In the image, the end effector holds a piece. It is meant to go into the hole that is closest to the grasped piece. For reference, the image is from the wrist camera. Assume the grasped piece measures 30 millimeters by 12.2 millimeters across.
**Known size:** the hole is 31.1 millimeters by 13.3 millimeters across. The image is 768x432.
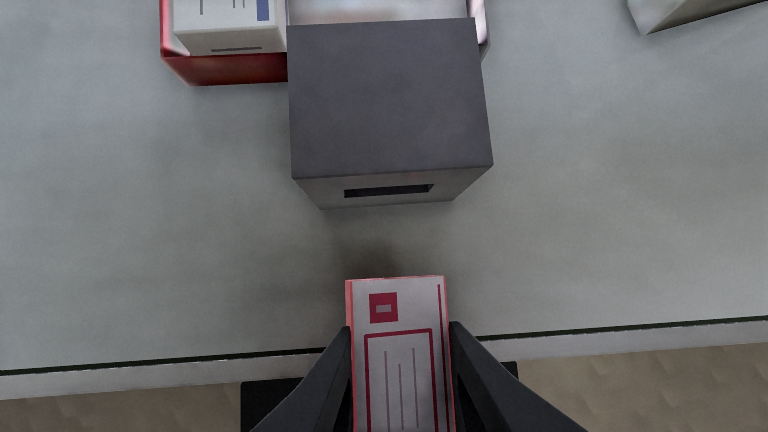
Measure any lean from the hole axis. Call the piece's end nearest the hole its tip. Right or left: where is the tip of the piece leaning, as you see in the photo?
right

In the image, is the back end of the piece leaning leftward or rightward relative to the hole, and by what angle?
Leftward, 2°

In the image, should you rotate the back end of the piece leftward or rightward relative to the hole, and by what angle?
Rightward, 2°

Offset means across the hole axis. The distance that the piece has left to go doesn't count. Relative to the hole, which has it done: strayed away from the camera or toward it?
toward

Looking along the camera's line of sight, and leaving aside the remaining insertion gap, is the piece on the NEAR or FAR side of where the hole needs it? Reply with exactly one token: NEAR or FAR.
NEAR

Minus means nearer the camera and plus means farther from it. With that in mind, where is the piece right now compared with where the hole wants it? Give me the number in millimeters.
-6 mm
